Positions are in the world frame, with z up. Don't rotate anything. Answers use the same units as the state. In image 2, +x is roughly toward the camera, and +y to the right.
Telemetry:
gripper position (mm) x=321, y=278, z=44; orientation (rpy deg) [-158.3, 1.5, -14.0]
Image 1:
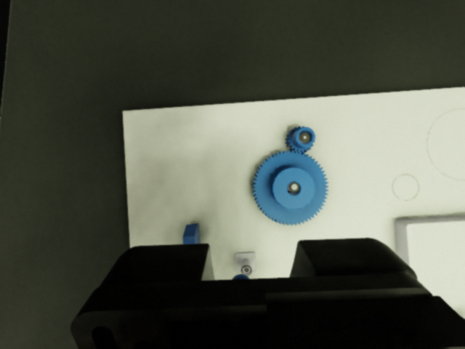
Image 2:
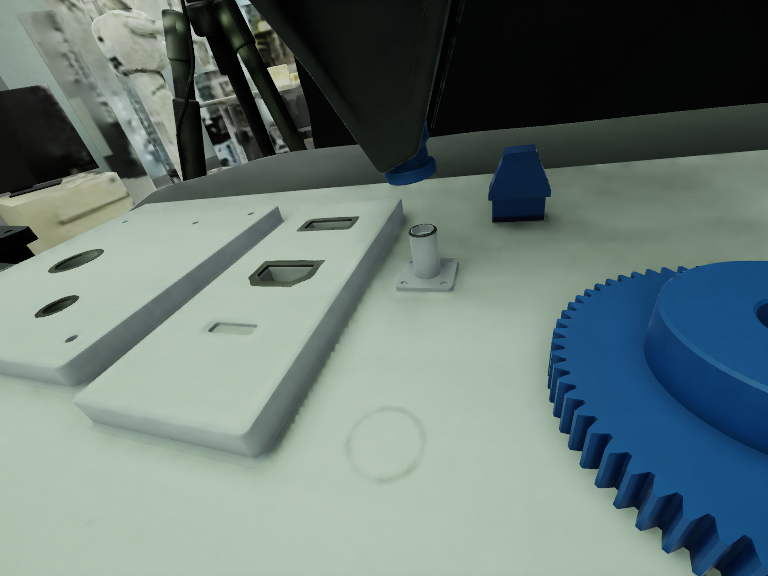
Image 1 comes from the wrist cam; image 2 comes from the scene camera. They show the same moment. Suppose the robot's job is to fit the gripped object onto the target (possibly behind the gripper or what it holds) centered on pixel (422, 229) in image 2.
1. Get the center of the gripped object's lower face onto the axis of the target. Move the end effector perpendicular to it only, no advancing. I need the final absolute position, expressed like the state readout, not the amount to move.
x=326, y=279, z=44
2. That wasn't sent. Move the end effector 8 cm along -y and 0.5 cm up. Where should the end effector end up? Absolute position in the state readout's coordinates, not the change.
x=321, y=198, z=49
